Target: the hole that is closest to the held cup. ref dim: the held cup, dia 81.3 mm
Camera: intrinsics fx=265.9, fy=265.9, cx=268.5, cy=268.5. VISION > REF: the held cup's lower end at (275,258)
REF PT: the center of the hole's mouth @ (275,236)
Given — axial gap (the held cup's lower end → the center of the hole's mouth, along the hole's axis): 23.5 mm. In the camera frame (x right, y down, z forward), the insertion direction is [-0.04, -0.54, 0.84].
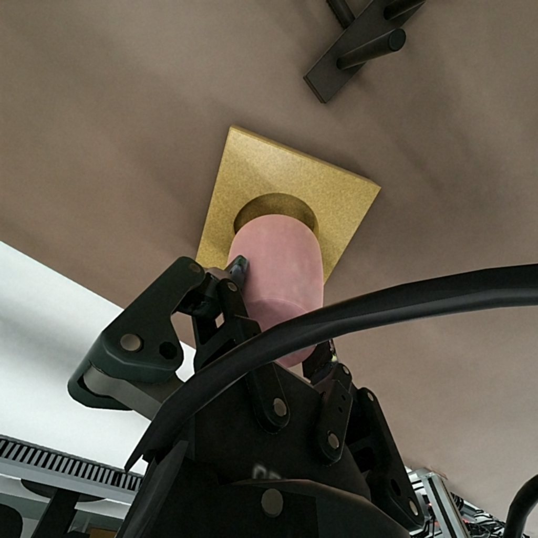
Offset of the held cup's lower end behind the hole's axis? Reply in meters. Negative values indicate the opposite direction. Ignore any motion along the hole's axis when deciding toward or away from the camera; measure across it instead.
0.0103

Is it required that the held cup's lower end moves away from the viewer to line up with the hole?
No

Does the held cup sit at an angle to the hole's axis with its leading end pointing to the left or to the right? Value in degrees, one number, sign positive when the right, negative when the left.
4

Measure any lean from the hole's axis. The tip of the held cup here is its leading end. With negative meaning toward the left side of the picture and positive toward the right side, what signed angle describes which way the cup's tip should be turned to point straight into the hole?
-4°

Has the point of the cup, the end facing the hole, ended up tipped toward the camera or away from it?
Away from it

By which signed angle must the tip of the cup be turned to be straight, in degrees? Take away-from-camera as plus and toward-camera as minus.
-6°
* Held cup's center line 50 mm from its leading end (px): (273,287)
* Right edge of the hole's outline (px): (319,230)
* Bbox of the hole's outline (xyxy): [231, 192, 318, 272]
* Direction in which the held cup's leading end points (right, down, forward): [0.04, -0.46, 0.89]
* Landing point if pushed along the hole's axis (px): (273,245)
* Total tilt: 7°
